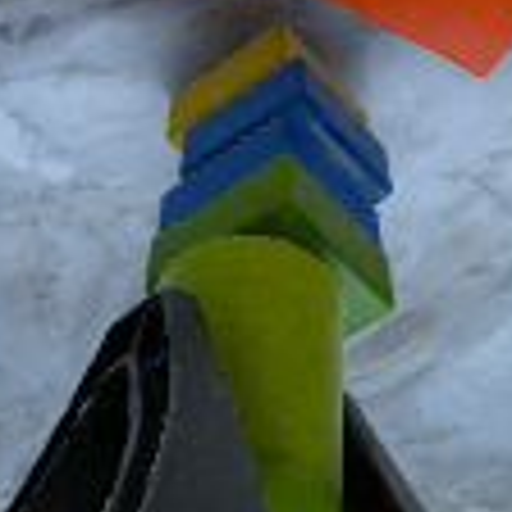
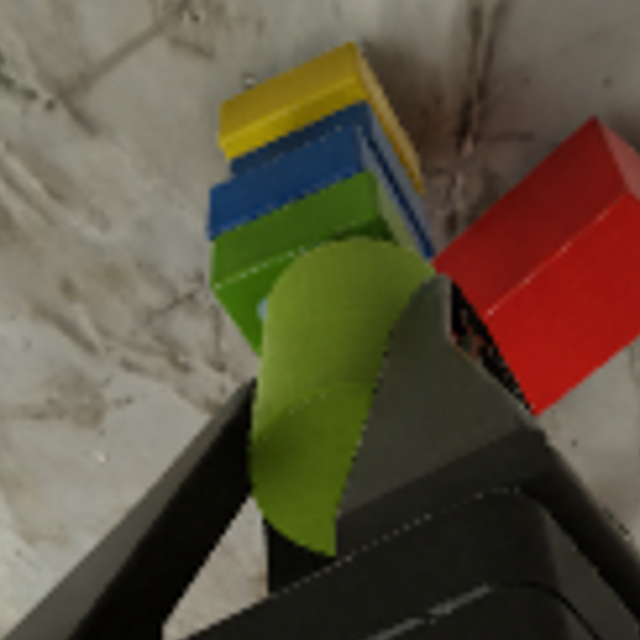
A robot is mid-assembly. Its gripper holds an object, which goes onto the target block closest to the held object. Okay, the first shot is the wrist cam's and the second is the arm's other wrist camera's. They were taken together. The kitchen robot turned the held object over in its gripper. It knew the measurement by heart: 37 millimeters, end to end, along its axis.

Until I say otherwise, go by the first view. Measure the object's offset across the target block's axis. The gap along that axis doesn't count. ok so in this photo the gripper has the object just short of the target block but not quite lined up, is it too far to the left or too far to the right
too far to the left
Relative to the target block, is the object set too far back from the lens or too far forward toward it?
Too far forward toward the lens, 3.3 mm.
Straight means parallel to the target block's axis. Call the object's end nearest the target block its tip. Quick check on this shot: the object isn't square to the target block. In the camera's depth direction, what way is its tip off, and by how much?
Toward the camera, 4.9°
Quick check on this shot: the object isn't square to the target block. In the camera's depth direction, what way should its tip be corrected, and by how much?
Away from the camera, 4.9°
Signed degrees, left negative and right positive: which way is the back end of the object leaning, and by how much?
-4.1°
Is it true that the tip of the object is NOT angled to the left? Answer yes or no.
yes
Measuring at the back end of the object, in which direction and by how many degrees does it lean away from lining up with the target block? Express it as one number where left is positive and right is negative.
+4.1°
